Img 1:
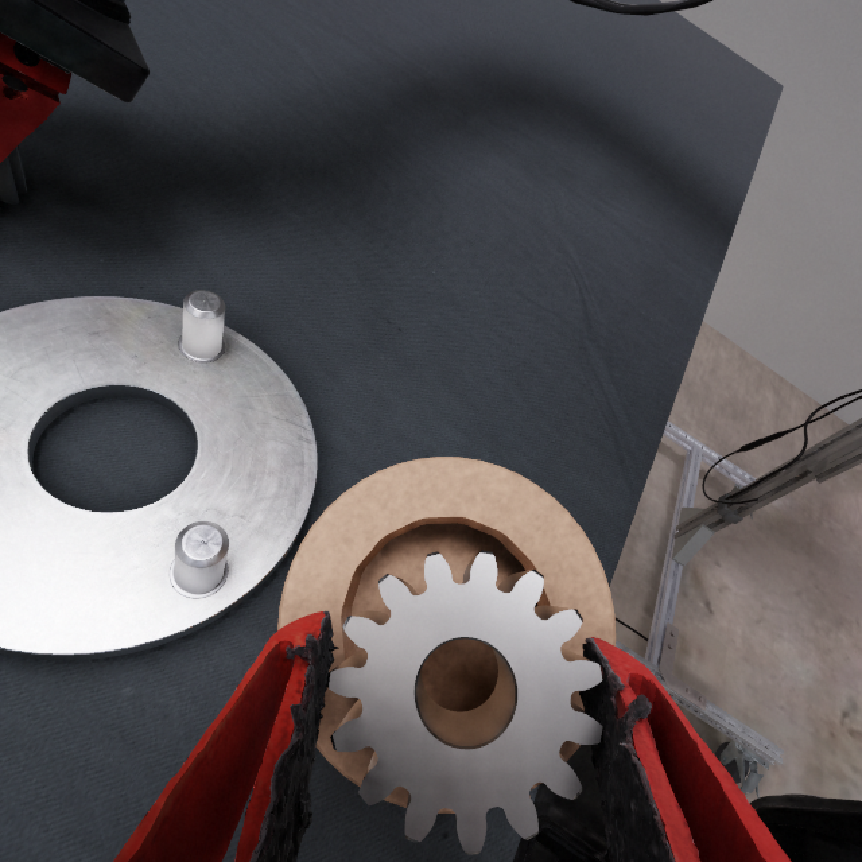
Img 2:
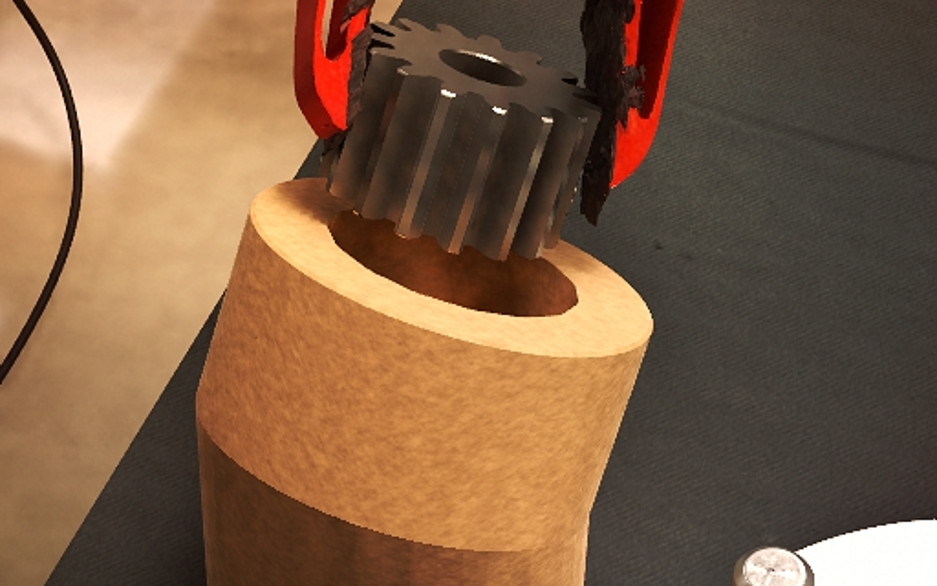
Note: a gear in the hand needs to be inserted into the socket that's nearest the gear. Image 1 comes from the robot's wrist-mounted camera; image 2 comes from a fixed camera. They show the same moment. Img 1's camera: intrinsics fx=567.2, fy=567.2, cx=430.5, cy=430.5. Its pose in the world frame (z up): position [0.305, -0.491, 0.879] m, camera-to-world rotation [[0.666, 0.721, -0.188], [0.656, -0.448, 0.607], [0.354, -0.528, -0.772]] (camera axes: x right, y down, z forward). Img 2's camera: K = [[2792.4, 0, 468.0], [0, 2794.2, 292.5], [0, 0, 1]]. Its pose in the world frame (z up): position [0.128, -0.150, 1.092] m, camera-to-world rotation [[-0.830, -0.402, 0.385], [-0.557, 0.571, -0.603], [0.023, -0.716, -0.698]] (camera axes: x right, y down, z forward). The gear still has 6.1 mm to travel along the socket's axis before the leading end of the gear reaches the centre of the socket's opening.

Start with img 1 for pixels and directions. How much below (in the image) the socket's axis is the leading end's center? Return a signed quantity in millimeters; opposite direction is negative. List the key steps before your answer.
Leading end at (459, 669), socket at (446, 622)
Gap along the axis ≈ 6.1 mm
Pushed straight in, it lands at (458, 664)
Its miss has a component of 42.3 px down in the image
Scale that way ≈ 5.14 px/mm
Offset = 42.3 / 5.14 = 8.2 mm
=> 8.2
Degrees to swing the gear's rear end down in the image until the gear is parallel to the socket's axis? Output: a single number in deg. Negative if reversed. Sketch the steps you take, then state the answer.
Leading end at (459, 669)
20 mm back along its center line: (464, 685)
If it were straight, that would be at (464, 689)
The difference has a component of 3.4 px up in the image
At about 6.74 px/mm, that's 3.4 / 6.74 = 0.5 mm
Its rear end leans asin(0.5 / 20) = 1° that way, so its leading end points down in the image
=> 1
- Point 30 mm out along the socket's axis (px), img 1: (450, 637)
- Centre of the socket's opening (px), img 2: (454, 260)
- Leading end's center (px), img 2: (437, 206)
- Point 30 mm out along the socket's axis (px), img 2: (506, 95)
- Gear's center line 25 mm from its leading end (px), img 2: (481, 71)
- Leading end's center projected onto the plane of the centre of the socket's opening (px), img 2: (427, 239)
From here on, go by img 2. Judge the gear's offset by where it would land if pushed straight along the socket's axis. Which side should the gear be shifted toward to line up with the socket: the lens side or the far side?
the lens side
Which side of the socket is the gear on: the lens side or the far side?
the far side
